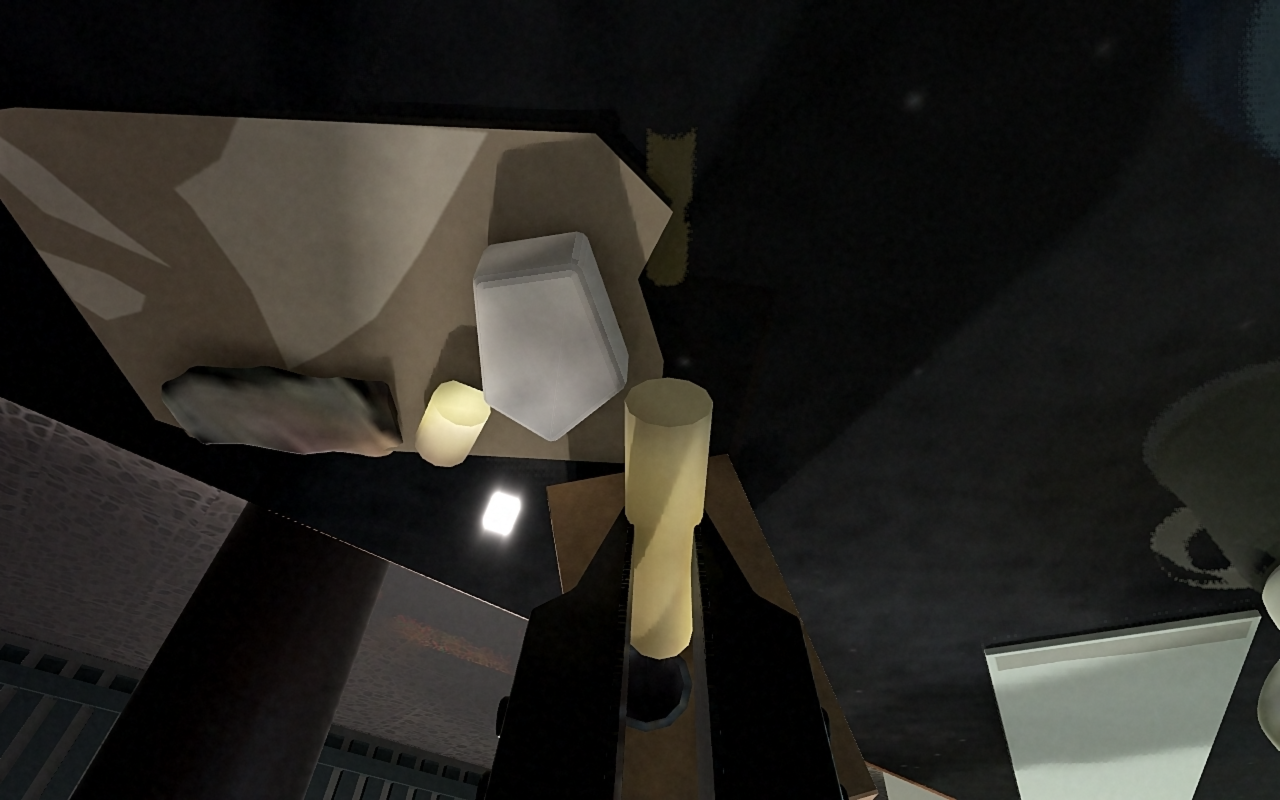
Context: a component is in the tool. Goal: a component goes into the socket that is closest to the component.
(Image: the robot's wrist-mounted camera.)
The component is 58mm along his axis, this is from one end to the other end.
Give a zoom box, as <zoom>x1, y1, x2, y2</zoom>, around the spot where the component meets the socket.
<zoom>460, 390, 870, 800</zoom>
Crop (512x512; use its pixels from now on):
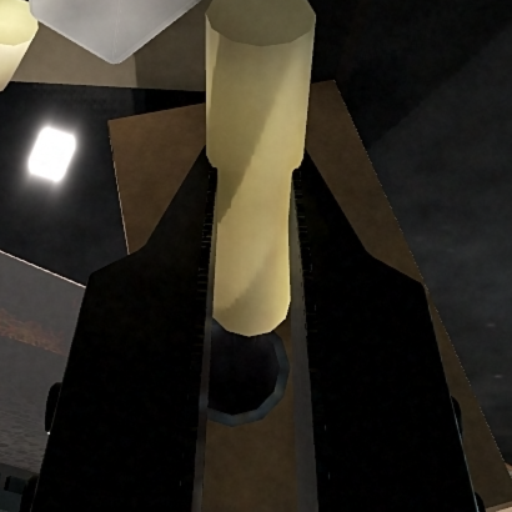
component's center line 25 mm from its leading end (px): (253, 195)
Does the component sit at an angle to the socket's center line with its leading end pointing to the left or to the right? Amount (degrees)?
right, 1 degree
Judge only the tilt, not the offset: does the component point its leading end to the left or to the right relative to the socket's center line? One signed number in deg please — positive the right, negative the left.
1
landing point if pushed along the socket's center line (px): (245, 350)
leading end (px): (248, 299)
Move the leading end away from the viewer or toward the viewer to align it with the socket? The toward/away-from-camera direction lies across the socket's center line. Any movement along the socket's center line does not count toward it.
toward
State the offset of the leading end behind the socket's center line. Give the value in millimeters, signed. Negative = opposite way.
3.0
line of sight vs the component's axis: 36 degrees
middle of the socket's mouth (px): (233, 365)
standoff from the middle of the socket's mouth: 20.9 mm
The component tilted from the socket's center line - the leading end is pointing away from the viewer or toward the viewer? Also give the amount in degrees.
toward, 10 degrees
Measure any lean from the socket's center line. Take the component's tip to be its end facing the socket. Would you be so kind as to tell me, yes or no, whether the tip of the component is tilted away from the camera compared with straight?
No
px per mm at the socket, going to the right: 5.4
